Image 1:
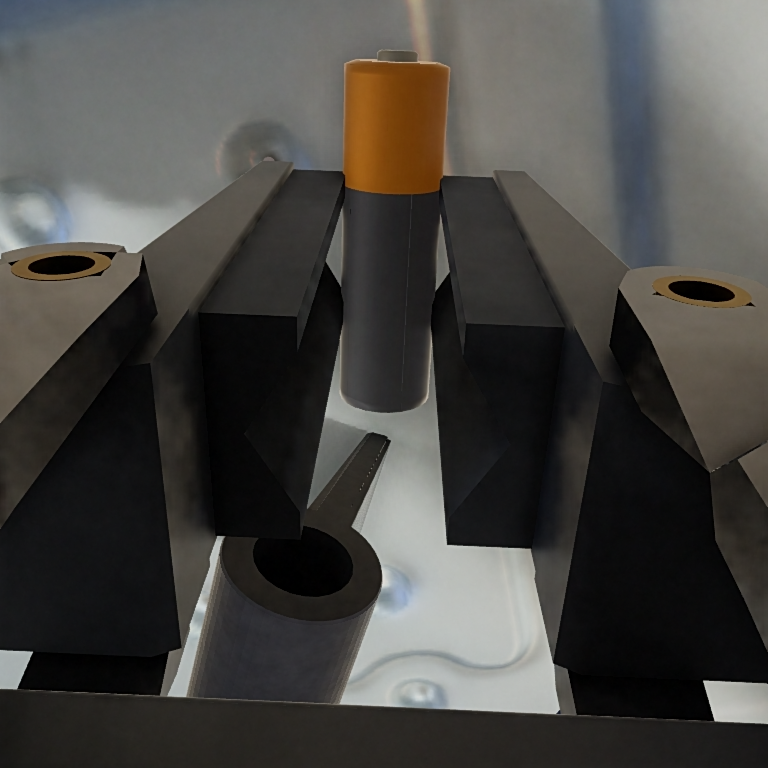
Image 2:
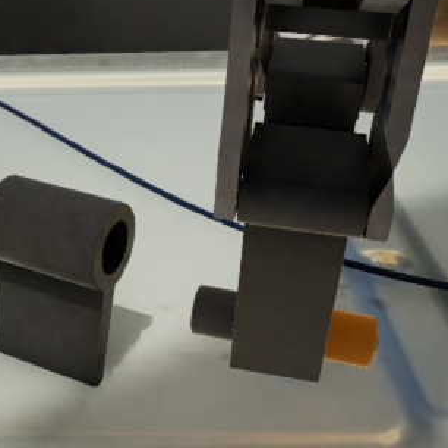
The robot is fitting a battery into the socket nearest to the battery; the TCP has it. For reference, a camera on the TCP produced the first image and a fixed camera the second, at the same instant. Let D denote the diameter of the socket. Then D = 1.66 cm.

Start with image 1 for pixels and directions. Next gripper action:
Swing the battery's back end 14 degrees right, pivoting on its leading end. Shift the battery 4.7 mm left and 9.4 mm towards the camera. Then slide it straight in.

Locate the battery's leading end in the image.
[383, 398]

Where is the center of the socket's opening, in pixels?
[303, 558]

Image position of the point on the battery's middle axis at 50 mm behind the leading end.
[397, 54]

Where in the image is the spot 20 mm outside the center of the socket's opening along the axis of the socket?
[332, 460]

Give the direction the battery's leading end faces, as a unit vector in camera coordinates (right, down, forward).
[-0.04, 0.91, 0.41]

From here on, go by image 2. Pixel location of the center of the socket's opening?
[115, 247]

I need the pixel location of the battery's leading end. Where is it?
[193, 308]

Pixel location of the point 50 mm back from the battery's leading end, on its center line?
[375, 343]

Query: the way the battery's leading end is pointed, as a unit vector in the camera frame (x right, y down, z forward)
[-0.97, -0.16, 0.19]

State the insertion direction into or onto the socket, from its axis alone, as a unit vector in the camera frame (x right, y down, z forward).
[-0.88, -0.23, 0.41]

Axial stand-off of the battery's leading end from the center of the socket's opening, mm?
27.8 mm

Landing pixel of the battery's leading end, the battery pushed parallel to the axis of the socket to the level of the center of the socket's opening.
[107, 281]

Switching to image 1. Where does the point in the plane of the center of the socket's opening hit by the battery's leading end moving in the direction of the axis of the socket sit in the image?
[341, 532]

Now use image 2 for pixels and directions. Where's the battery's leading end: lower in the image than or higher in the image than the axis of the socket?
lower
